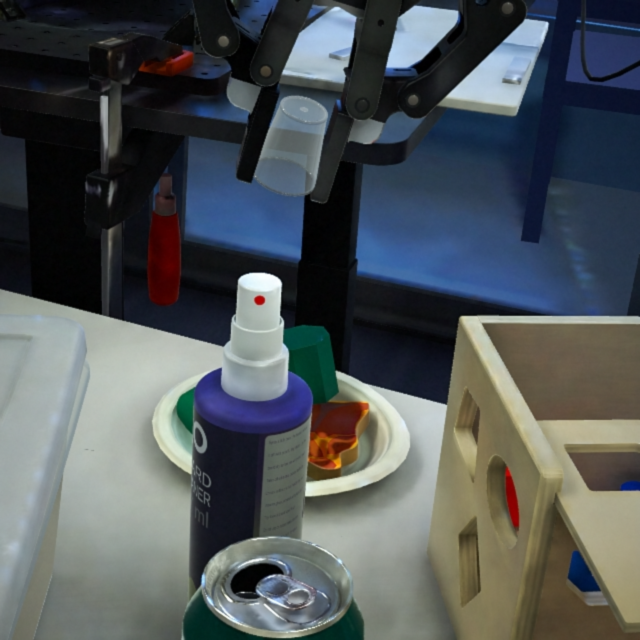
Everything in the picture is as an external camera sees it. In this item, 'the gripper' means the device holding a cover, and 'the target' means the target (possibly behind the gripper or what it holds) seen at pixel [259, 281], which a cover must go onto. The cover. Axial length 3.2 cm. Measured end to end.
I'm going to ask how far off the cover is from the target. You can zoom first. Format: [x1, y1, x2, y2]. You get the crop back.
[160, 20, 470, 330]
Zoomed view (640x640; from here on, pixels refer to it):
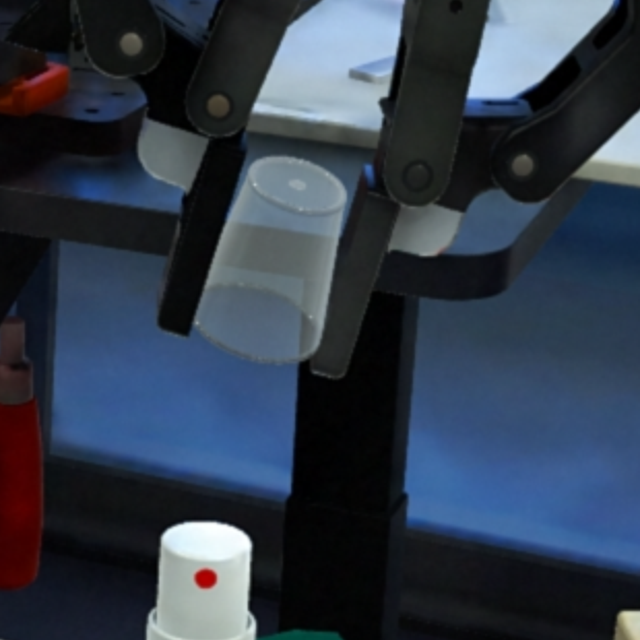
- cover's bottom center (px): (255,324)
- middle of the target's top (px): (206,538)
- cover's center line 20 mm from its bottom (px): (282,236)
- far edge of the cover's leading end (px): (259,289)
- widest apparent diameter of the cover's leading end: 136 px
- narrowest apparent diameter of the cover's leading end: 71 px
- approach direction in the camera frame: [-0.07, 0.89, 0.44]
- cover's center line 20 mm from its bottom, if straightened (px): (261,223)
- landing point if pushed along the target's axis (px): (242,529)

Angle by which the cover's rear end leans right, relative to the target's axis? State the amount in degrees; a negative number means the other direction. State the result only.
11

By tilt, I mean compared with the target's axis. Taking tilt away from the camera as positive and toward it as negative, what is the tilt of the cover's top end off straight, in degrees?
-13°

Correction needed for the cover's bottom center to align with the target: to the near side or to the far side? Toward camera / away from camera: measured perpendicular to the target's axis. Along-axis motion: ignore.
near side

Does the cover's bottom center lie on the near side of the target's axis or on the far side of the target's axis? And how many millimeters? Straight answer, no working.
5.4 mm to the far side
